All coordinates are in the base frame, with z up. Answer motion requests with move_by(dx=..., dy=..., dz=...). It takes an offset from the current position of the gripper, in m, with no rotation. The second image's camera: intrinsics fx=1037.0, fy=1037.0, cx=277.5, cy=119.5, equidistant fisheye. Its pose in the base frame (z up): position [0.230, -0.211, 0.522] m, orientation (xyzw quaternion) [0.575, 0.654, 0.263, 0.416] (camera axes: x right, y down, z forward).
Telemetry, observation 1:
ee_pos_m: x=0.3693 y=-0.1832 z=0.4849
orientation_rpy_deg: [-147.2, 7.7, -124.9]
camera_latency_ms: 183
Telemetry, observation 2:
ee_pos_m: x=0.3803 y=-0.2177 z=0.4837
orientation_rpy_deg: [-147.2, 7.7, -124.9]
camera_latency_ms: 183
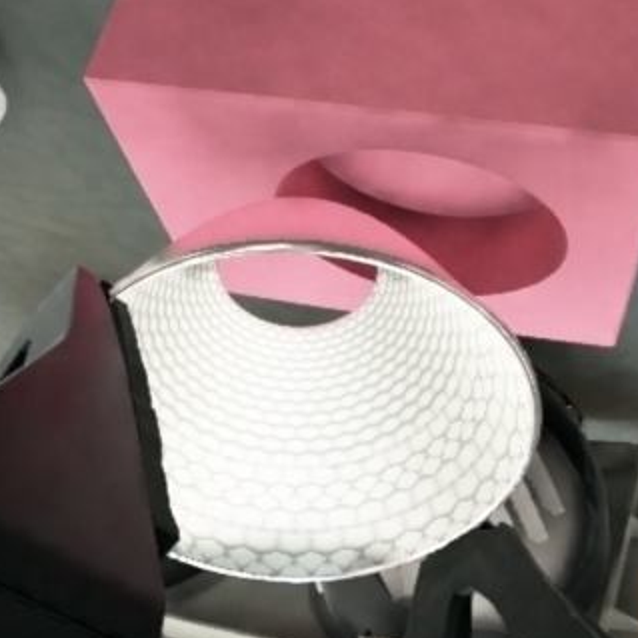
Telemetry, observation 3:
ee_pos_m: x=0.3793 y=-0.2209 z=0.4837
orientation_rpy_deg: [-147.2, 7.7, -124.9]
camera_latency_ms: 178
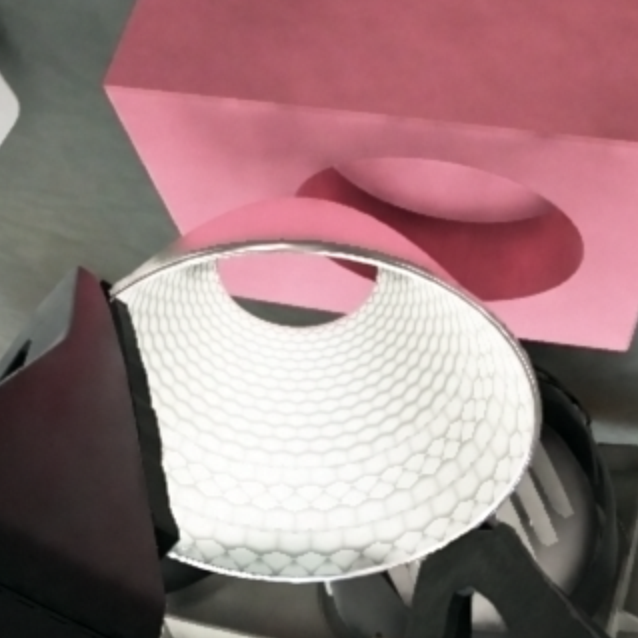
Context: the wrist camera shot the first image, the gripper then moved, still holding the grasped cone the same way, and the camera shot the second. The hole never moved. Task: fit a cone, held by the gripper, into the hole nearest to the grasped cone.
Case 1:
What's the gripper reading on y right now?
-0.2209 m

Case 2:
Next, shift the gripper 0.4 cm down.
move_by(dx=0.0000, dy=0.0000, dz=-0.0040)

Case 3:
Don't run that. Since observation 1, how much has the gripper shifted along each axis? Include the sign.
x=0.0100 y=-0.0377 z=-0.0012
